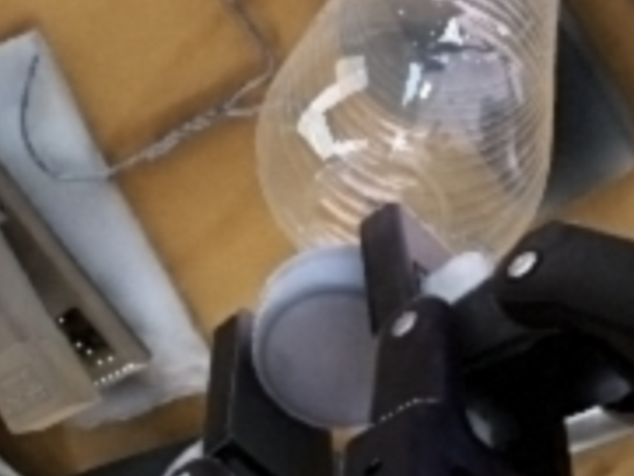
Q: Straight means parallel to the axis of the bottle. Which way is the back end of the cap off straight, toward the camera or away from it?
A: Toward the camera, by 6°.

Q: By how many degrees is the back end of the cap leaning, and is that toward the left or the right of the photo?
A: 5°, toward the right.

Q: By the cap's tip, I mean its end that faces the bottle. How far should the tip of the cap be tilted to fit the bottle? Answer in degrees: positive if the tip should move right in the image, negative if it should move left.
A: +5°

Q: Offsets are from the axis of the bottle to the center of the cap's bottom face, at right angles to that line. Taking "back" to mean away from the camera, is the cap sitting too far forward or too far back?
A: too far back

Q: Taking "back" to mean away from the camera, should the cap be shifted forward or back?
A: forward

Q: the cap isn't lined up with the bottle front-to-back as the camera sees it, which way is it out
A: back, away from the camera
